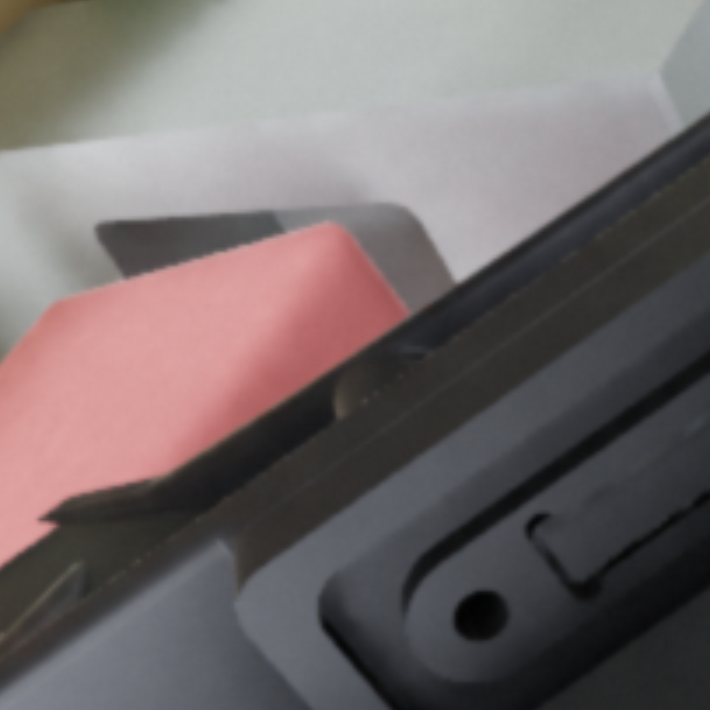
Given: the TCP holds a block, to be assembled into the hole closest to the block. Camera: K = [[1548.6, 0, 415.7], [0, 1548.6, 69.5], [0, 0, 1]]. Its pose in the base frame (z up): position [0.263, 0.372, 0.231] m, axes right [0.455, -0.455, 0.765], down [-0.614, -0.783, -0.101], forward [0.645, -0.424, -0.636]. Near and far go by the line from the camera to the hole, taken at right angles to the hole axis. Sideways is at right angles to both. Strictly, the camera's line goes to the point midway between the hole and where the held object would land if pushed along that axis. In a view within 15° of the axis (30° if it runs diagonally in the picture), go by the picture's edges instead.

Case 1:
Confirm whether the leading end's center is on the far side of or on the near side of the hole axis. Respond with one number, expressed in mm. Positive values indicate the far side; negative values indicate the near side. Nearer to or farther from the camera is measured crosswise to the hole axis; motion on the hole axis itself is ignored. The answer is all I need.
-1.0
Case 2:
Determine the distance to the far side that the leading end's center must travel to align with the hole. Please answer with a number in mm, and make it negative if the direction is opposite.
1.0
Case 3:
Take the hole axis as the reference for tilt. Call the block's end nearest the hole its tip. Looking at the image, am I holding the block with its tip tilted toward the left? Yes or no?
Yes
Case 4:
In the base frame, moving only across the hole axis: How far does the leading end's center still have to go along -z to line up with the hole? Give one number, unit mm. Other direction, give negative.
0.8
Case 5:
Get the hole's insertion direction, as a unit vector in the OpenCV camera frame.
[0.47, -0.59, 0.66]
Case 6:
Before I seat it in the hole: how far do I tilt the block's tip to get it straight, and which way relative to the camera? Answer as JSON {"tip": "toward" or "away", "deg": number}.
{"tip": "toward", "deg": 3}
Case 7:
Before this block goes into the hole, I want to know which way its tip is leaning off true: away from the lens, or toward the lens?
Away from the lens
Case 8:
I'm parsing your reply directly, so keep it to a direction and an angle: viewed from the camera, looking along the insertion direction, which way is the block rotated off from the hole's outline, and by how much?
counterclockwise 8°
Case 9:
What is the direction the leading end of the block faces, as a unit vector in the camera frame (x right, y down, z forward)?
[0.42, -0.57, 0.70]
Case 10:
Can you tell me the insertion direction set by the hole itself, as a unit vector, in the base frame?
[1.00, -0.03, 0.00]
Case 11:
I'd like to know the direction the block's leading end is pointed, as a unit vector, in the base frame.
[1.00, -0.04, -0.07]
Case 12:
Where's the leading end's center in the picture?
(318, 418)
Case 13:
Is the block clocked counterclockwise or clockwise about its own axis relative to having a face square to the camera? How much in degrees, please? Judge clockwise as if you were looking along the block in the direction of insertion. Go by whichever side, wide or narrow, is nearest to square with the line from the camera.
Clockwise, 31°
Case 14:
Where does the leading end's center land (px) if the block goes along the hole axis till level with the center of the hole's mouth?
(344, 380)
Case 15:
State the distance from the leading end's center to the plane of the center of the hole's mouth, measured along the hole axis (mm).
7.4 mm
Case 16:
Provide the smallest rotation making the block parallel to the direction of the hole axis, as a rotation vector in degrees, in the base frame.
[0, -4, 0]
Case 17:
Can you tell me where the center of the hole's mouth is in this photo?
(342, 383)
